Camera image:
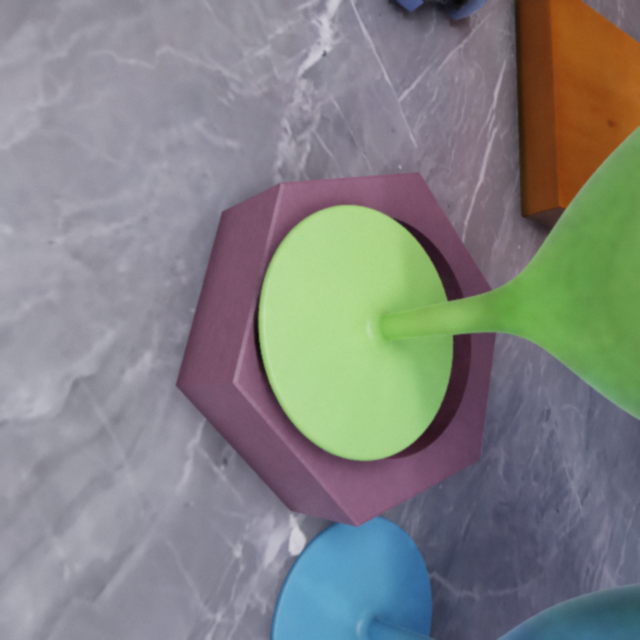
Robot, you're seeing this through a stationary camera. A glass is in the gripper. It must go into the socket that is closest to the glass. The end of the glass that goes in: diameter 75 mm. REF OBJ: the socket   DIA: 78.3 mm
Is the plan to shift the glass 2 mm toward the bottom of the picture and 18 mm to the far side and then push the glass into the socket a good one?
Yes. It's already straight, so go ahead.
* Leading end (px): (365, 330)
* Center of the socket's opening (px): (392, 335)
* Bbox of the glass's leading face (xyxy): [257, 206, 448, 459]
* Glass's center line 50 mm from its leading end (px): (508, 309)
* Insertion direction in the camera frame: [-0.61, 0.10, 0.79]
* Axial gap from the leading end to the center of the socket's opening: 7 mm
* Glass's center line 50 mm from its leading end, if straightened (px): (507, 311)
